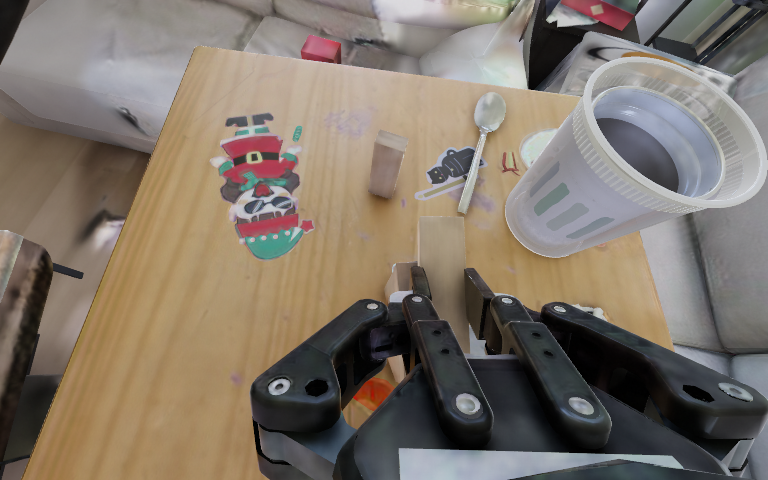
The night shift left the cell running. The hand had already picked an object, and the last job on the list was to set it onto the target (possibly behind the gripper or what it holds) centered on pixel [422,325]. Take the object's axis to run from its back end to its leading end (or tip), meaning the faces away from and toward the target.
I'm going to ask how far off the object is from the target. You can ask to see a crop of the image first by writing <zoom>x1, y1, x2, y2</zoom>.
<zoom>260, 140, 600, 480</zoom>
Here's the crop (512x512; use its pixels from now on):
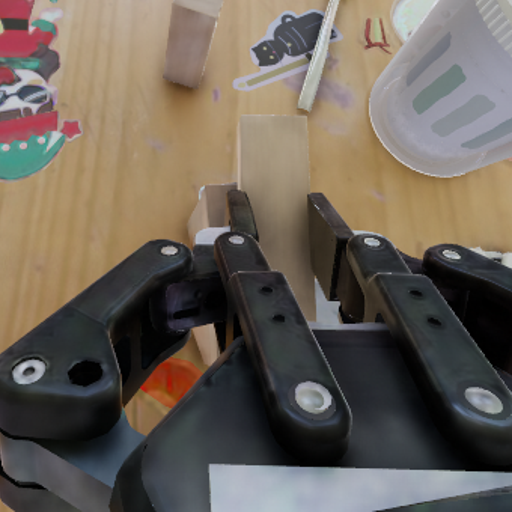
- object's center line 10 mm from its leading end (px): [274, 217]
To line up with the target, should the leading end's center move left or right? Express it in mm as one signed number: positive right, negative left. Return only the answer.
-9.3
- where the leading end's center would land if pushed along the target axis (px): [264, 225]
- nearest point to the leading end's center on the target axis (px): [248, 276]
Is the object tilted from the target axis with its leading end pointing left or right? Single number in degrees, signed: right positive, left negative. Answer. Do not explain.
7
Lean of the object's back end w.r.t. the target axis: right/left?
left
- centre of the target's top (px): [244, 278]
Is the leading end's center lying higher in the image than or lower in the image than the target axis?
higher
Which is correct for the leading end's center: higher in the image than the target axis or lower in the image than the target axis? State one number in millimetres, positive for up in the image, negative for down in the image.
20.8
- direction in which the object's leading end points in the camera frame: [0.01, 0.26, 0.96]
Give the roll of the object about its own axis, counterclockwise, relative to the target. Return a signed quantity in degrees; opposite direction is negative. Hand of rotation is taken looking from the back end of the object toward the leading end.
-4
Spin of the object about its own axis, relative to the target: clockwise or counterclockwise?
clockwise
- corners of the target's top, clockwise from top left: [204, 183], [265, 182], [289, 388], [218, 393]
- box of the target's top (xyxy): [204, 182, 289, 393]
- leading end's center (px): [270, 220]
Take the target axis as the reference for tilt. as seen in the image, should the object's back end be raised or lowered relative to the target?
it should be raised.
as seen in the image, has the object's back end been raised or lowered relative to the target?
it's been lowered.
